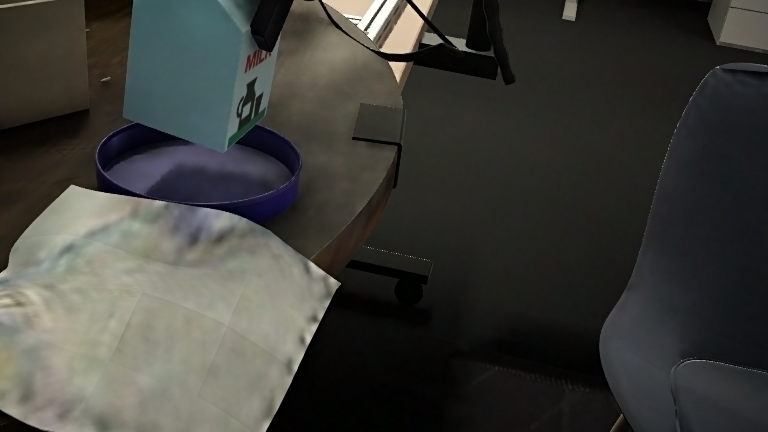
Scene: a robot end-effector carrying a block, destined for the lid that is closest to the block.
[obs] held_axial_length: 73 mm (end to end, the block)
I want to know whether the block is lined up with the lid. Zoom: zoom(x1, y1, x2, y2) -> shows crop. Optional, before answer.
zoom(10, 0, 420, 410)
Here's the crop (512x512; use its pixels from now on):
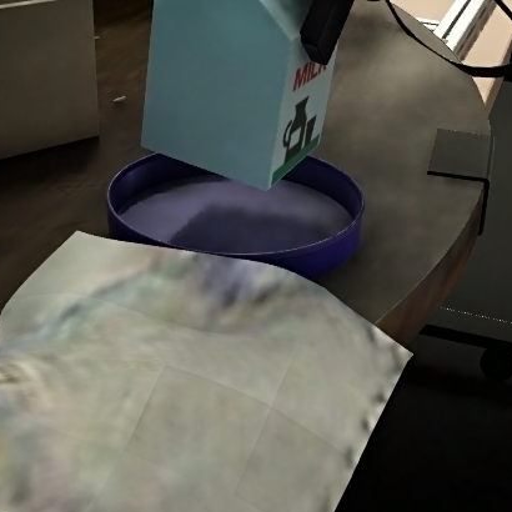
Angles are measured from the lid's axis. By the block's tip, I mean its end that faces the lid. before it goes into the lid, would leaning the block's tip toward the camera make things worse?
no
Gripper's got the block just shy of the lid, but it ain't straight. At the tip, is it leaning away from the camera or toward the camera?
Away
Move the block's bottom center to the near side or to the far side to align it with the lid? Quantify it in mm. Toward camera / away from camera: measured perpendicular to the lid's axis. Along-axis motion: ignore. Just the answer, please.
4 mm to the near side
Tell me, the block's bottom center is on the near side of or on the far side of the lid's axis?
far side
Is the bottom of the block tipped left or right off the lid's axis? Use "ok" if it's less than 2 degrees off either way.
left
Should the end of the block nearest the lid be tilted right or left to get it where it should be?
right
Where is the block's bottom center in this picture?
(233, 146)
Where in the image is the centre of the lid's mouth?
(238, 193)
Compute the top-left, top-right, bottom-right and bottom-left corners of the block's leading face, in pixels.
(139, 147), (203, 104), (319, 145), (267, 193)
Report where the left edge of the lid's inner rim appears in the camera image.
(110, 189)
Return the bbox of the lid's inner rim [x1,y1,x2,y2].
[109, 144, 360, 252]
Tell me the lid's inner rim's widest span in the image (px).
251
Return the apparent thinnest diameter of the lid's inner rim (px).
108
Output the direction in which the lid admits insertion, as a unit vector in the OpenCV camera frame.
[-0.12, 0.87, 0.49]
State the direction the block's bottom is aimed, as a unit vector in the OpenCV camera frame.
[-0.26, 0.84, 0.48]
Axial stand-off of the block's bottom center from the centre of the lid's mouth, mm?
17 mm
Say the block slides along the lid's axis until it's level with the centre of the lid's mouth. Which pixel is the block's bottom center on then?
(233, 188)
